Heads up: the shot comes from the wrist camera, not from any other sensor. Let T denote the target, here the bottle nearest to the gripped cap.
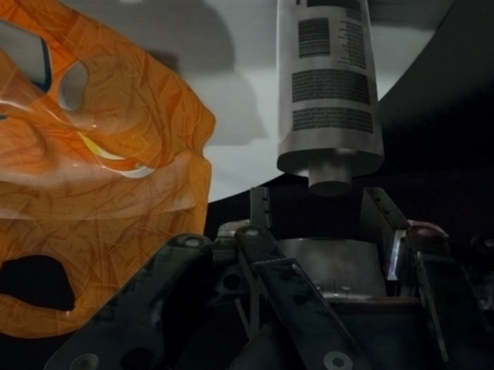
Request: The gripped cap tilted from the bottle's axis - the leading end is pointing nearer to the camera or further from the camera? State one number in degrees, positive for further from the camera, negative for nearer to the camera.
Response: +7
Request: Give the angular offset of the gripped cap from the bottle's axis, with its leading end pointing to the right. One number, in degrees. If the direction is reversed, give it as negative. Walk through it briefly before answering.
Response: Leading end at [318, 251]
10 mm back along its center line: [320, 275]
If it were straight, that would be at [319, 276]
The difference has a component of 0.9 px to the right
At about 2.6 px/mm, that's 0.9 / 2.6 = 0.3 mm
Its back end leans asin(0.3 / 10) = 2° that way, so its leading end points to the left
Answer: -2
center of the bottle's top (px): [330, 189]
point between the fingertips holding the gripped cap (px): [313, 206]
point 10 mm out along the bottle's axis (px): [331, 211]
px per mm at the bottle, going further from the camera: 0.9
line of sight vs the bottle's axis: 69°
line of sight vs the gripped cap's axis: 70°
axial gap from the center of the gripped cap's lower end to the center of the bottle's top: 26.9 mm
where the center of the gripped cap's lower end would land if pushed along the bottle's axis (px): [316, 189]
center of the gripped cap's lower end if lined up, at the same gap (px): [333, 251]
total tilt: 7°
